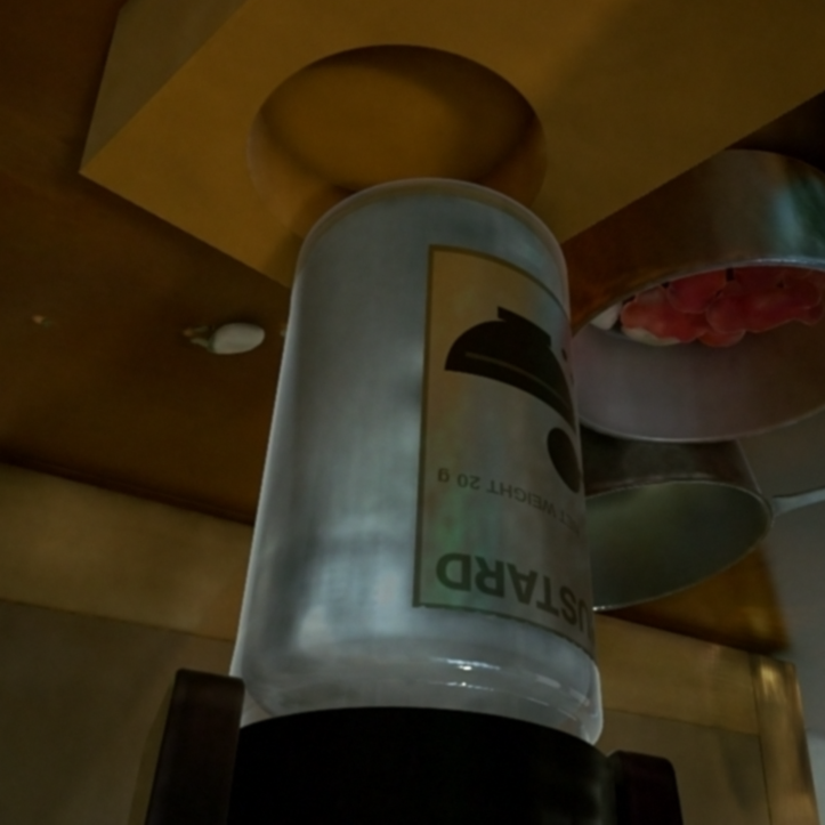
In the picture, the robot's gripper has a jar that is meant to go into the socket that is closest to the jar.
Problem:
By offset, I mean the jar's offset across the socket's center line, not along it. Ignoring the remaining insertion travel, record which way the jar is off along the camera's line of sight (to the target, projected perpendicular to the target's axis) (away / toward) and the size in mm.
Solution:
Away, 18.1 mm
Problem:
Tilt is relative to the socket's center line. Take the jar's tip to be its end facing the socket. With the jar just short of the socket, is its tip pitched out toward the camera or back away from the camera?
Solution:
Back away from the camera
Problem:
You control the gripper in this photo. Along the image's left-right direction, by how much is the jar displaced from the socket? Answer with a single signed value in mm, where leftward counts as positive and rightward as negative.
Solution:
-5.1 mm
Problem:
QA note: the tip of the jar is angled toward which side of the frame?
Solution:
Right
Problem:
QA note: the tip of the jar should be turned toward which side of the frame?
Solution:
Left
